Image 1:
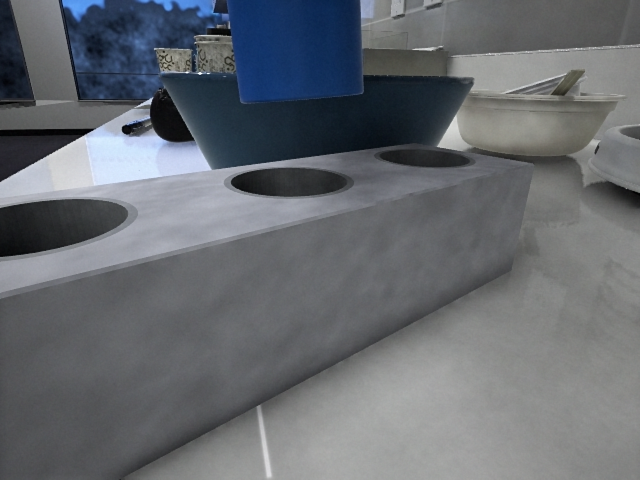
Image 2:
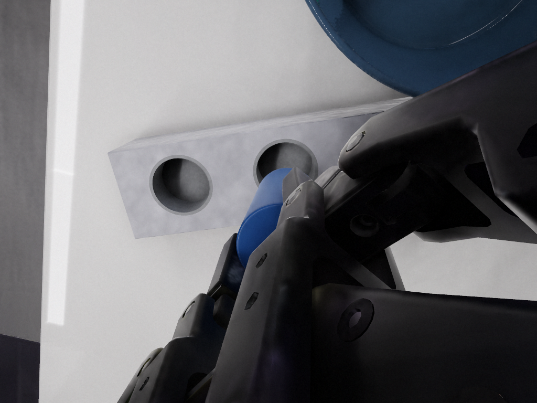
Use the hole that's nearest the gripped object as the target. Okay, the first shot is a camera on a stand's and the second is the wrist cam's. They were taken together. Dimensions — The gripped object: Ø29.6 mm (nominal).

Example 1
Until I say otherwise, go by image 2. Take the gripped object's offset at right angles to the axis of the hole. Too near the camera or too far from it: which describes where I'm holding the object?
Too far from it.

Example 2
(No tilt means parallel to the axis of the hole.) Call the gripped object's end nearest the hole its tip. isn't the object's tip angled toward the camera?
no

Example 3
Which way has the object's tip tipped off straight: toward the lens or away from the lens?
Away from the lens, by 5°.

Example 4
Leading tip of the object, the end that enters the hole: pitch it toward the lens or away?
Toward the lens

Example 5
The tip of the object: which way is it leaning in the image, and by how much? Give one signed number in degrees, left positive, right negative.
-3°

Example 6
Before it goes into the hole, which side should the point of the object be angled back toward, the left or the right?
It should be angled back toward the left.
